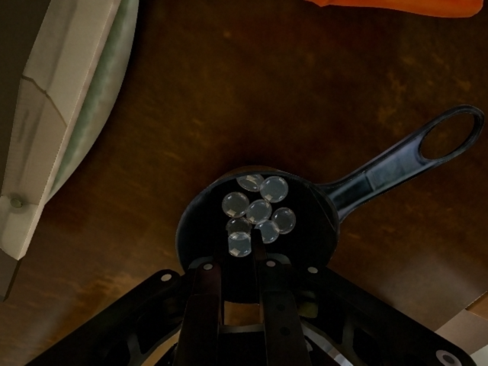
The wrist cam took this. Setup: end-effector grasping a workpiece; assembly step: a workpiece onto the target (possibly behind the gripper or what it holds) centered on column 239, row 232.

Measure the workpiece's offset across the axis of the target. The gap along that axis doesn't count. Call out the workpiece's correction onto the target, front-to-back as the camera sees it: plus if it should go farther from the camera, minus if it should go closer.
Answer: -4.8 mm
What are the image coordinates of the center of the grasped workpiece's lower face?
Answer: (239, 241)
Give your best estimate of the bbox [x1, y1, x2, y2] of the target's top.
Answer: [231, 226, 247, 239]
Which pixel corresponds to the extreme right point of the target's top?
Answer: (247, 232)
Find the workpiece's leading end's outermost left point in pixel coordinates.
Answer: (226, 241)
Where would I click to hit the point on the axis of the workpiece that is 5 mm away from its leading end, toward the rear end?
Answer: (239, 245)
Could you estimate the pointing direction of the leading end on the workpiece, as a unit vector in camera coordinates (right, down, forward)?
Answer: [-0.03, -0.36, 0.93]
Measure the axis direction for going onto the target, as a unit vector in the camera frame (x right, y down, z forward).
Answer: [-0.05, -0.38, 0.93]
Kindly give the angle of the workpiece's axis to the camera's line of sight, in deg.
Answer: 36 degrees
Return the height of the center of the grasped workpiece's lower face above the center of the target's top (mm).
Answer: 3.0 mm
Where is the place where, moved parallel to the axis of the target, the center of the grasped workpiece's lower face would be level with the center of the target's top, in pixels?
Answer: (239, 238)
